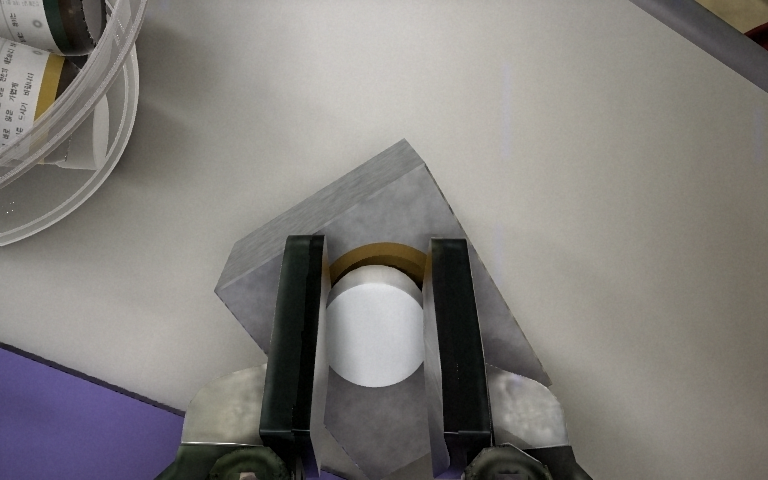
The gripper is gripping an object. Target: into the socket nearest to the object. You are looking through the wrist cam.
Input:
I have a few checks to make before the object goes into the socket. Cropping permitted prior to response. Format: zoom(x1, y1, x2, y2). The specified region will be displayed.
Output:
zoom(270, 220, 480, 430)
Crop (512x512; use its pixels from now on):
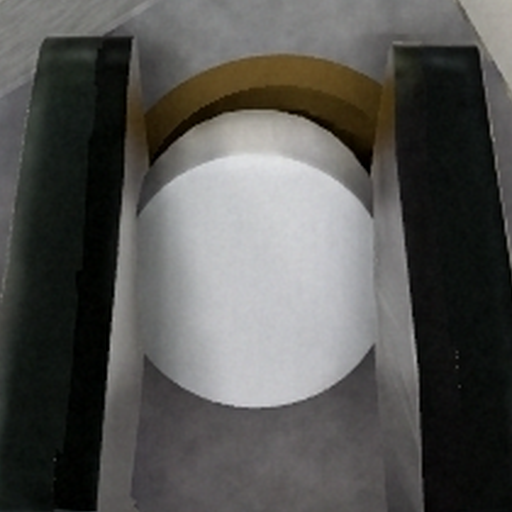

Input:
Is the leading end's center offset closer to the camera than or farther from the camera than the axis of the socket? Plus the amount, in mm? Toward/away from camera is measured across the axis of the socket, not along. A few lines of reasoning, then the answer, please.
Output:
Leading end at [258, 223], socket at [275, 213]
Gap along the axis ≈ 2.5 mm
Pushed straight in, it lands at [256, 210]
Its miss has a component of 7.5 px closer to the camera
Scale that way ≈ 10.07 px/mm
Offset = 7.5 / 10.07 = 0.7 mm
Answer: 0.7 mm closer

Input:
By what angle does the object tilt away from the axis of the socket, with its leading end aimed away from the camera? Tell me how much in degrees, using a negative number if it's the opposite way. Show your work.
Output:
Leading end at [258, 223]
10 mm back along its center line: [256, 267]
If it were straight, that would be at [270, 281]
The difference has a component of 15.9 px closer to the camera
At about 11.01 px/mm, that's 15.9 / 11.01 = 1.4 mm
Its back end leans asin(1.4 / 10) = 8° that way, so its leading end points farther from the camera
Answer: 8

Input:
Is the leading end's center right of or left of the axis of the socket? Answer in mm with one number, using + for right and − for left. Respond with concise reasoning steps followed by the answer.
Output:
Leading end at [258, 223], socket at [275, 213]
Gap along the axis ≈ 2.5 mm
Pushed straight in, it lands at [256, 210]
Its miss has a component of 18.0 px left
Scale that way ≈ 11.29 px/mm
Offset = 18.0 / 11.29 = 1.6 mm
Answer: -1.6

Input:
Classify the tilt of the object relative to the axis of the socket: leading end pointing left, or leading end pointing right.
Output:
Right

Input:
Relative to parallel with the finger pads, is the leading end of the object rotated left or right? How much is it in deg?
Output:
2 deg right

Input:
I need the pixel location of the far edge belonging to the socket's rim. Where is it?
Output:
[299, 329]

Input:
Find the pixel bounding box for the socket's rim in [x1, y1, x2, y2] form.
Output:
[137, 86, 410, 332]

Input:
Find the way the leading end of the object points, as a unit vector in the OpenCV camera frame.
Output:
[0.01, -0.22, 0.97]
